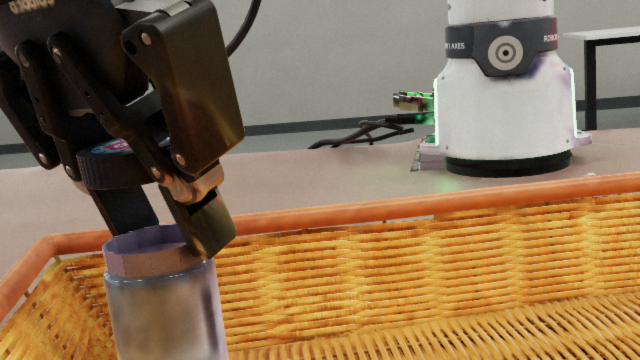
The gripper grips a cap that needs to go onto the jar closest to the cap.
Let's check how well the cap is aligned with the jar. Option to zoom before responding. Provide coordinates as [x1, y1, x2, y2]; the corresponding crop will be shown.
[70, 70, 270, 270]
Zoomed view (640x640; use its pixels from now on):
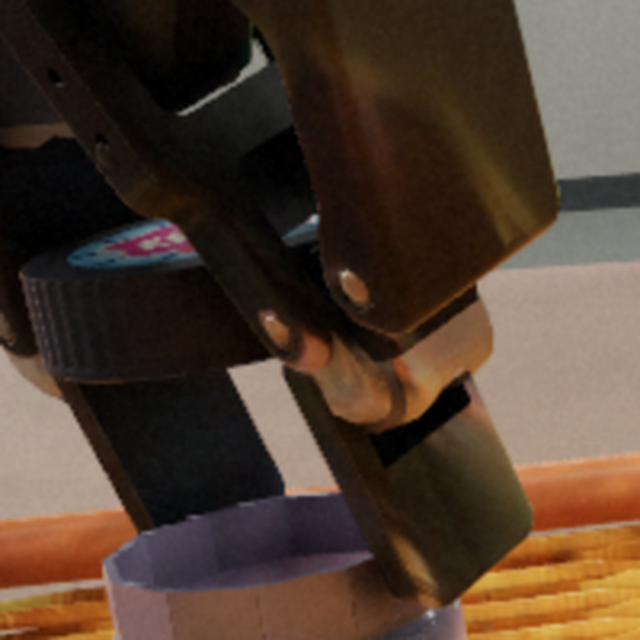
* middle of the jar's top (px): x=271, y=536
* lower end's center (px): x=241, y=327
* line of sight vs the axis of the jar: 75 degrees
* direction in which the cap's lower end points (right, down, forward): [0.15, 0.96, 0.24]
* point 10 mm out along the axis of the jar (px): x=260, y=467
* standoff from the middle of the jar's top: 29.6 mm
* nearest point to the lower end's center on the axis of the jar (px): x=238, y=328
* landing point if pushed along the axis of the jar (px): x=273, y=535
